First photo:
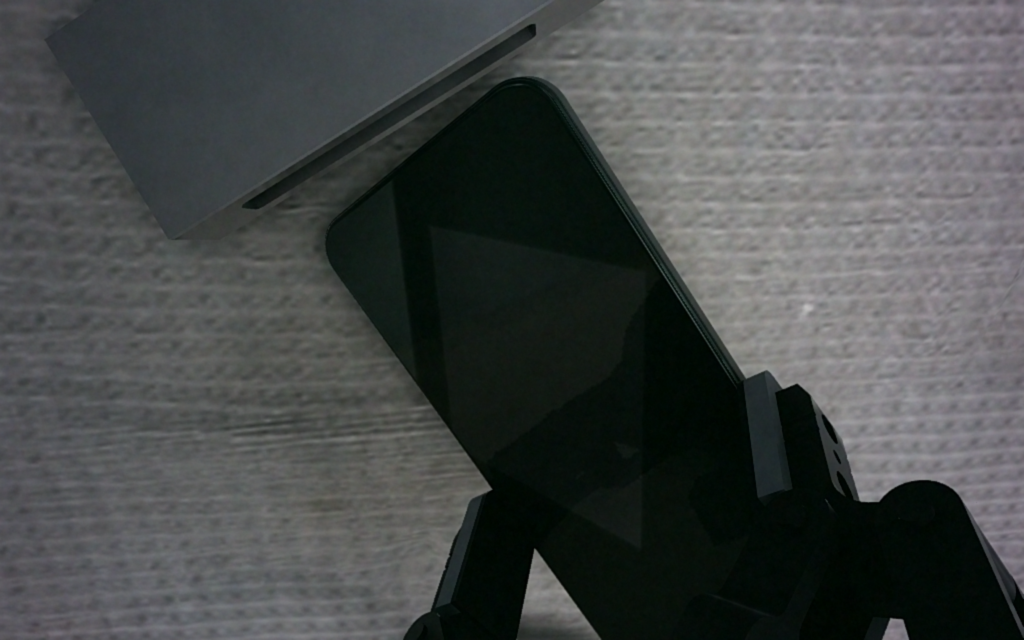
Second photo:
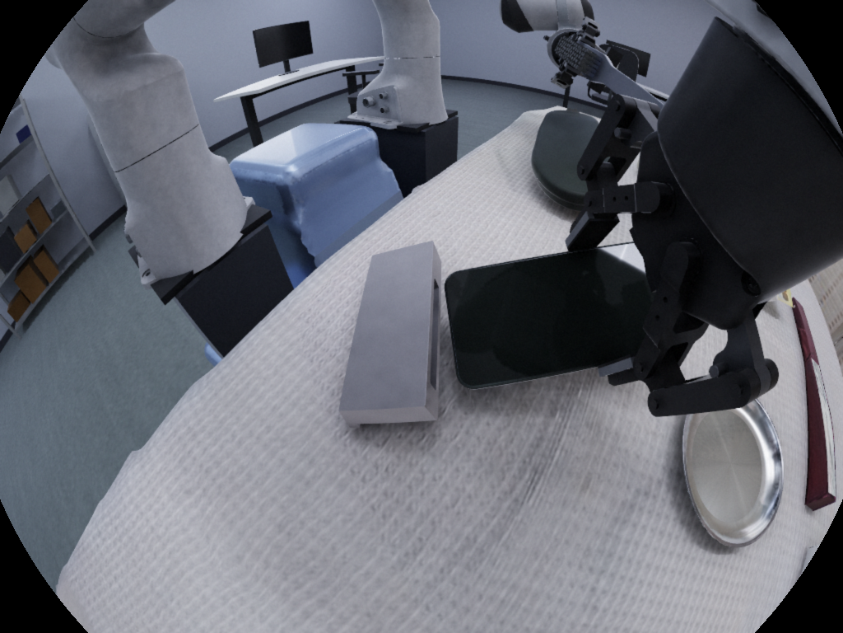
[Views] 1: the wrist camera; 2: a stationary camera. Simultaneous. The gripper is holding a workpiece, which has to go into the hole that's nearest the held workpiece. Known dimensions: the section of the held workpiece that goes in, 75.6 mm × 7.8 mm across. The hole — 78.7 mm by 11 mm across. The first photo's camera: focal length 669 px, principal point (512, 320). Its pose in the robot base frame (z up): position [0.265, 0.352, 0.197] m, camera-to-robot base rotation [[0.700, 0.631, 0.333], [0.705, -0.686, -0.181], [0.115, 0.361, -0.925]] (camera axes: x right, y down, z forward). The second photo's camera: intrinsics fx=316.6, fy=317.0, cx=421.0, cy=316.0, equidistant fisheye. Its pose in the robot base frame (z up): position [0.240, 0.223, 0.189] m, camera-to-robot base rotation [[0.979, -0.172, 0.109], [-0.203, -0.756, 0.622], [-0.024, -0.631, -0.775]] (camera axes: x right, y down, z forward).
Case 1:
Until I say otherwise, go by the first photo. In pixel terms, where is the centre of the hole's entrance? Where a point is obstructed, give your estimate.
(388, 121)
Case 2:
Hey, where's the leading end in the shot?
(412, 155)
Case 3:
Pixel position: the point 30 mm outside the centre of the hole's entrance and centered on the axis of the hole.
(454, 234)
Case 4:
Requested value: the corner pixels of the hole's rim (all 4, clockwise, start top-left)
(237, 207), (535, 20), (536, 36), (258, 209)
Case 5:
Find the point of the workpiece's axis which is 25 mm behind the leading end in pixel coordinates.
(472, 242)
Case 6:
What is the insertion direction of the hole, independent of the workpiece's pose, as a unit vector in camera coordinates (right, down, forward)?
[-0.50, -0.86, -0.07]
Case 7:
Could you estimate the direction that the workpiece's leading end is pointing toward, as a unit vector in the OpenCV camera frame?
[-0.57, -0.81, -0.14]
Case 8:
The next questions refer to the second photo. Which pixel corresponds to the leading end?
(450, 330)
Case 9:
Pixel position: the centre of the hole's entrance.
(435, 328)
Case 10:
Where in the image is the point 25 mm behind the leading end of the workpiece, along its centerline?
(490, 323)
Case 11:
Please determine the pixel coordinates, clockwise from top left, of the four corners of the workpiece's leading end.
(442, 280), (444, 284), (458, 383), (456, 382)
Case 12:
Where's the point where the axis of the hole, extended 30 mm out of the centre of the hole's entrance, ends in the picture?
(483, 320)
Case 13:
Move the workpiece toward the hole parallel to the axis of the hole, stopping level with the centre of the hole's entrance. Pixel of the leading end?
(437, 332)
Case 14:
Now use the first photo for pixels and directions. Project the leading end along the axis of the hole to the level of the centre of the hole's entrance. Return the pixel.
(394, 124)
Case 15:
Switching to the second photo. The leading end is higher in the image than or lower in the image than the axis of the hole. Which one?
Lower
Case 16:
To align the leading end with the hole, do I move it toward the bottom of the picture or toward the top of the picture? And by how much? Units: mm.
2.8 mm up
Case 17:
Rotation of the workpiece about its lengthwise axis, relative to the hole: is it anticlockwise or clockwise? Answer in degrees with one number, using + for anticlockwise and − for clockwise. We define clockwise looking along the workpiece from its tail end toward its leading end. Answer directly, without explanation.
22
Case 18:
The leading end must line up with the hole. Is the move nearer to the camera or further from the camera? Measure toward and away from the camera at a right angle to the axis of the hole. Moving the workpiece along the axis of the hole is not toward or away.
Nearer
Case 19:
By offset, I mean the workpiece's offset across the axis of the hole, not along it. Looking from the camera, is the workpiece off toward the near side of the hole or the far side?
Far side
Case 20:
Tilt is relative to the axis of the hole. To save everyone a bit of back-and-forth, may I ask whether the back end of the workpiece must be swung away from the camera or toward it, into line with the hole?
Toward
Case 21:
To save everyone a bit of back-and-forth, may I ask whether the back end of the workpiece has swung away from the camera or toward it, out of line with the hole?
Away
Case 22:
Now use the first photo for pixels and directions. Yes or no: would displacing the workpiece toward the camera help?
Yes
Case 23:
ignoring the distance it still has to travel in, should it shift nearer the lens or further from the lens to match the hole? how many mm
nearer the lens, 4.9 mm
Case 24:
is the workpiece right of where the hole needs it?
yes
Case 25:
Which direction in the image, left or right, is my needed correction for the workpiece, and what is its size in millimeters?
Left, 0.8 mm
